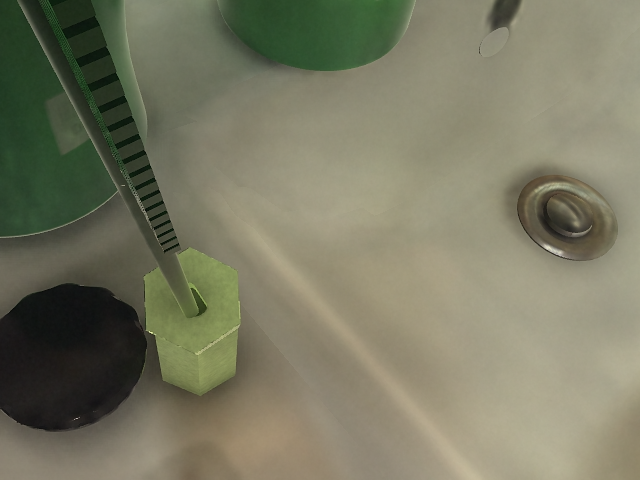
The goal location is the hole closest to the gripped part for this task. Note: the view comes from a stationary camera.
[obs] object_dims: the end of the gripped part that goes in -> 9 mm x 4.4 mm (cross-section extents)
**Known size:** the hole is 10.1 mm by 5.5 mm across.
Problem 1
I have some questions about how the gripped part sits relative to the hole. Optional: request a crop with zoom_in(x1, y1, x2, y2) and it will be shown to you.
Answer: zoom_in(140, 250, 240, 350)
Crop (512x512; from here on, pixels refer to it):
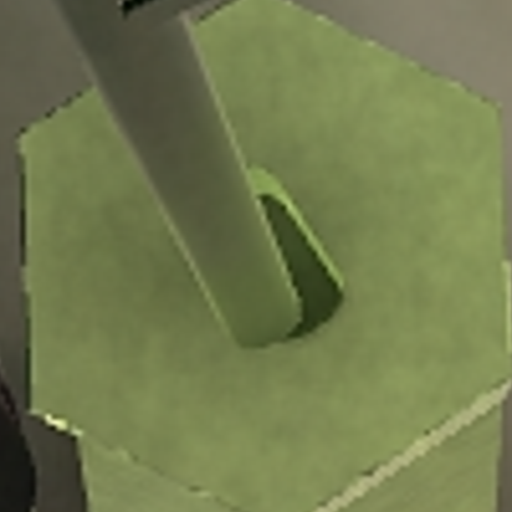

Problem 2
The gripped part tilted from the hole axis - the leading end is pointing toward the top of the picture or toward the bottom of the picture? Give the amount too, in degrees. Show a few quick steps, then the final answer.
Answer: Leading end at (241, 277)
50 mm back along its center line: (141, 62)
If it were straight, that would be at (189, 184)
The difference has a component of 122.5 px toward the top of the picture
At about 23.06 px/mm, that's 122.5 / 23.06 = 5.3 mm
Its tail end leans asin(5.3 / 50) = 6° that way, so its leading end points toward the bottom of the picture
So: down, 6°

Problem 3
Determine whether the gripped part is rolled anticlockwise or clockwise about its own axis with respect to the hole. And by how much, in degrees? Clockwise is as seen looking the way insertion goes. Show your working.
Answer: Across its leading end, its midline runs from (205, 295) to (276, 258)
Matched to the hole, that would run from (207, 298) to (274, 255)
So it's rolled about 5° clockwise
So: clockwise, 5°

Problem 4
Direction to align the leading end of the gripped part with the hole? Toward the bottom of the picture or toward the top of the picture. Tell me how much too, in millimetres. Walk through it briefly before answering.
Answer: Leading end at (241, 277), hole at (267, 254)
Gap along the axis ≈ 0.6 mm
Pushed straight in, it lands at (241, 278)
Its miss has a component of 23.9 px toward the bottom of the picture
Scale that way ≈ 17.65 px/mm
Offset = 23.9 / 17.65 = 1.4 mm
So: up, 1.4 mm

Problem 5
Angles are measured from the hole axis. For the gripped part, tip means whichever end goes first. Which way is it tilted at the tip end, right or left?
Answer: right

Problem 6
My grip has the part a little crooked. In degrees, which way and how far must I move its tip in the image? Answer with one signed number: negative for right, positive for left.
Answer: 3°

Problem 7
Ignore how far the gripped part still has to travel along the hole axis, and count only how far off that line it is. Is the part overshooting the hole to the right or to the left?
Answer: left

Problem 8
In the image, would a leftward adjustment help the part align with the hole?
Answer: No

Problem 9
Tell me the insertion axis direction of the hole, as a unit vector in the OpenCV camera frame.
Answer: [-0.14, 0.17, 0.98]

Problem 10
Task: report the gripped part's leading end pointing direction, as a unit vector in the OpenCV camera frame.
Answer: [-0.09, 0.27, 0.96]

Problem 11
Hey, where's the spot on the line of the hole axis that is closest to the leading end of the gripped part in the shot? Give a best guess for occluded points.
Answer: (267, 253)
